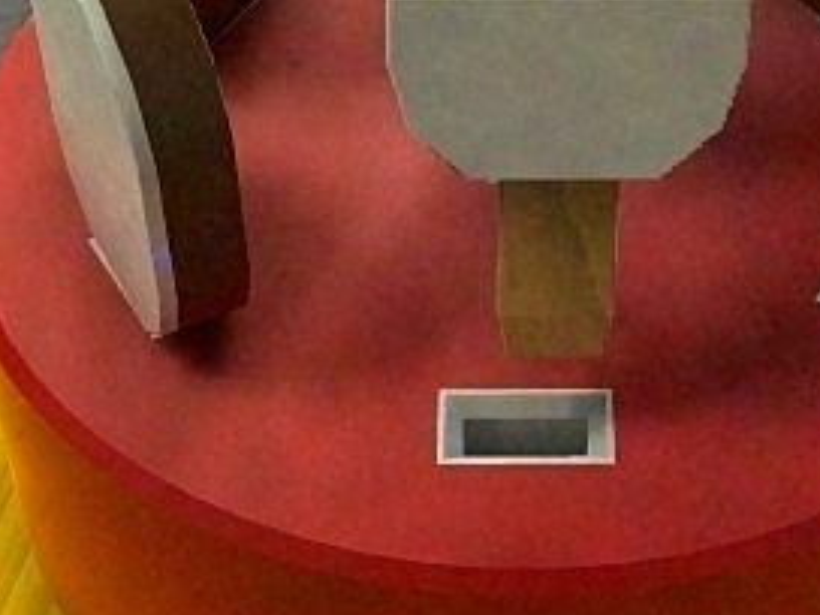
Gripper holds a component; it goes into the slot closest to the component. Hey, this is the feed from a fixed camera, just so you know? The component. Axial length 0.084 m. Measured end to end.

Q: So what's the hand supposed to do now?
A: Tilt the component's tail end 21.5 degrees toward the viewer, pivoting on its leading end. Turn it 2.4 degrees clockwise, as seen from its tail end. Move the component 2.2 mm to the left and 1.6 mm toward the viewer. Then guide it straight in.
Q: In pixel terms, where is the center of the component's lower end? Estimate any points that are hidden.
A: [553, 355]
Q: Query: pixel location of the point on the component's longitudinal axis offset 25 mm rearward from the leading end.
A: [563, 47]
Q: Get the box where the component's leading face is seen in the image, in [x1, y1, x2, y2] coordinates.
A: [501, 349, 605, 360]
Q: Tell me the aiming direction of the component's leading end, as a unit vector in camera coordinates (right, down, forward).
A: [0.00, 0.90, 0.43]
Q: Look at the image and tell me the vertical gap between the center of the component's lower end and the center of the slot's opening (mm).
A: 6.6 mm
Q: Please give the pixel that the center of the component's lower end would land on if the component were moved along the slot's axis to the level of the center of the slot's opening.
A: [552, 411]
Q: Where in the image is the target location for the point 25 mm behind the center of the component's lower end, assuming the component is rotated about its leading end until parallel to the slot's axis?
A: [555, 110]
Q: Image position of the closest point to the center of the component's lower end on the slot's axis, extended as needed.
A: [525, 370]
